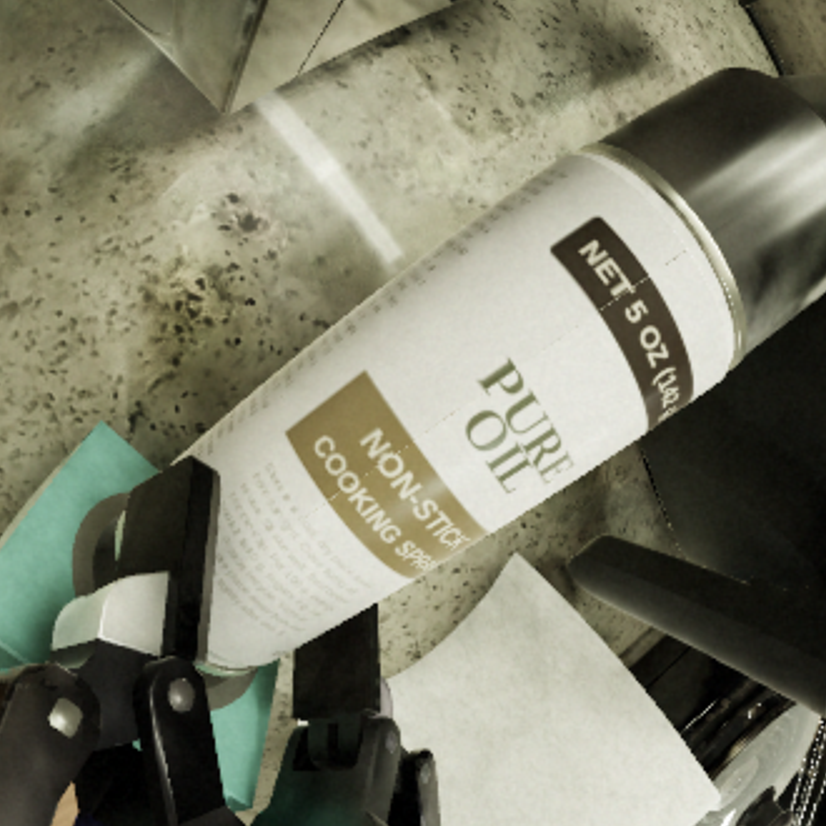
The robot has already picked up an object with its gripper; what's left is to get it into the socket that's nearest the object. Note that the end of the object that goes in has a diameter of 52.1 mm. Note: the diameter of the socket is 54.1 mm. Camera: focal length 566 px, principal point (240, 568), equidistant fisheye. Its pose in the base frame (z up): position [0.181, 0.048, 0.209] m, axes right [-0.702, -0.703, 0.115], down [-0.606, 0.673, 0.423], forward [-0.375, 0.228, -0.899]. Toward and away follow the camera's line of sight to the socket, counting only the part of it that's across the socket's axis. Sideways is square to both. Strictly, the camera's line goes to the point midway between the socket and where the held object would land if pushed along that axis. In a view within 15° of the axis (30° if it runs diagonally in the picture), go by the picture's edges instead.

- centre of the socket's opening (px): (177, 594)
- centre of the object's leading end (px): (197, 582)
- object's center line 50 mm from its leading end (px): (358, 467)
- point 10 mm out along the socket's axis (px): (200, 578)
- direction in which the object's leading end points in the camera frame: [-0.71, 0.49, 0.50]
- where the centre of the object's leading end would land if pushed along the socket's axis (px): (163, 605)
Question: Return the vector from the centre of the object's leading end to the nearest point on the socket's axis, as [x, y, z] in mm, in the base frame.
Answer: [-2.8, -2.6, -6.0]
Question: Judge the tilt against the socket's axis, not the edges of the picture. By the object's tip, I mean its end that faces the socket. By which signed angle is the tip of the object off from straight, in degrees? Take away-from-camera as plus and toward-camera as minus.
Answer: -4°
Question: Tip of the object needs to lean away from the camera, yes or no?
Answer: Yes
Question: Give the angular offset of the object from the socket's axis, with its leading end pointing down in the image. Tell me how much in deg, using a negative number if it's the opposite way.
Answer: +1
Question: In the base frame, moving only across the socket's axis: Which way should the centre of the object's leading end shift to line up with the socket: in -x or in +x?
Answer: -x
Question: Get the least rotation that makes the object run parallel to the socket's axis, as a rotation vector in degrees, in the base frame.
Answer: [-5, 0, 1]
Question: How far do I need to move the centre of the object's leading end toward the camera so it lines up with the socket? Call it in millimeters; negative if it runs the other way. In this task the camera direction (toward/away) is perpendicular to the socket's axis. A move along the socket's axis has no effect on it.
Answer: -7.1
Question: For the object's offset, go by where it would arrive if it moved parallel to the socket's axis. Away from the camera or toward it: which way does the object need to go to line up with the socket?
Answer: away
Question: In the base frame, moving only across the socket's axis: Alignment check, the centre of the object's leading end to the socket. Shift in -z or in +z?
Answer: -z
